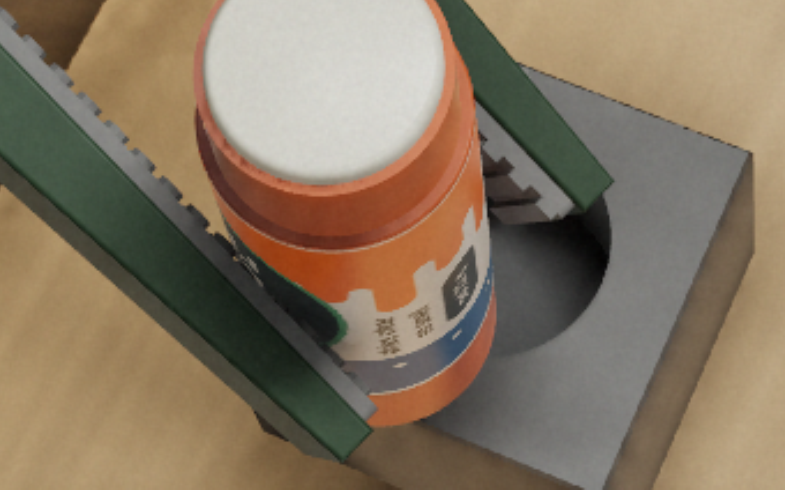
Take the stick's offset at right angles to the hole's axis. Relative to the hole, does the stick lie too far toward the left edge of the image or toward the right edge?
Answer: It lies too far toward the left edge.
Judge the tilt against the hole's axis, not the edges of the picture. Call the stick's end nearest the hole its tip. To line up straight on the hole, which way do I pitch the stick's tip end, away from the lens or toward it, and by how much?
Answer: Toward the lens, 3.7°
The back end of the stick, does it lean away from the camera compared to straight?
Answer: No
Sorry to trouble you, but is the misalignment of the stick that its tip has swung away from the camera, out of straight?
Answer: Yes
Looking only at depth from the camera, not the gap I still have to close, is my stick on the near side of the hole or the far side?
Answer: It's on the near side.
